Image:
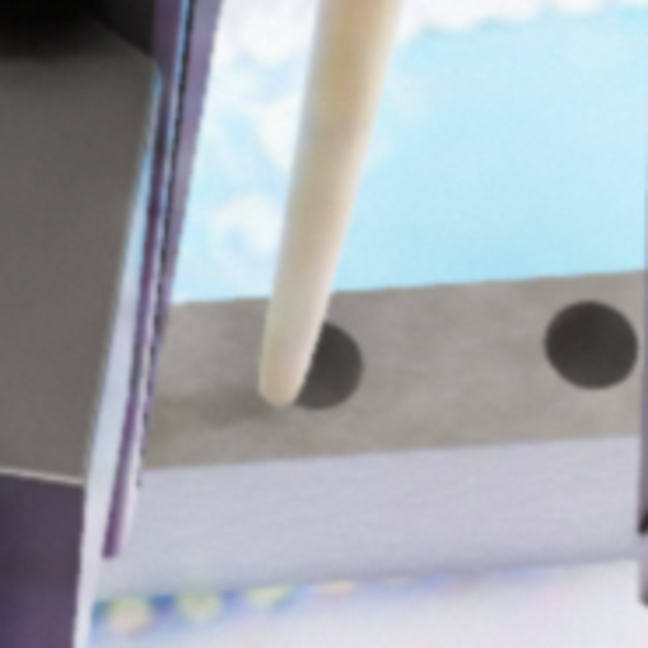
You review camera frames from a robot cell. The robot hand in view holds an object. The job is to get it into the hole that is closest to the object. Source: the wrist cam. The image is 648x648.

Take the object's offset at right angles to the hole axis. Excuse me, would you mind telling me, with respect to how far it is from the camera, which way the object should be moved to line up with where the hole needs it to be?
Farther from the camera
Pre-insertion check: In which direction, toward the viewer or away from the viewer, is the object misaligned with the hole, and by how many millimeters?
Toward the viewer, 5 mm
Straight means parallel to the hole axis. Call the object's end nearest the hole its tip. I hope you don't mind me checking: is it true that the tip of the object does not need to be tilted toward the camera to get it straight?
No
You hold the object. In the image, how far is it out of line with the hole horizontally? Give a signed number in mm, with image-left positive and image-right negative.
+3 mm
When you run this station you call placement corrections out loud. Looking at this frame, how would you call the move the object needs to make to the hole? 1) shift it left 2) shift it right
2
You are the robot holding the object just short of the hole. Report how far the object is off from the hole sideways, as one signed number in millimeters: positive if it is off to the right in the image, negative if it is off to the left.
-3 mm
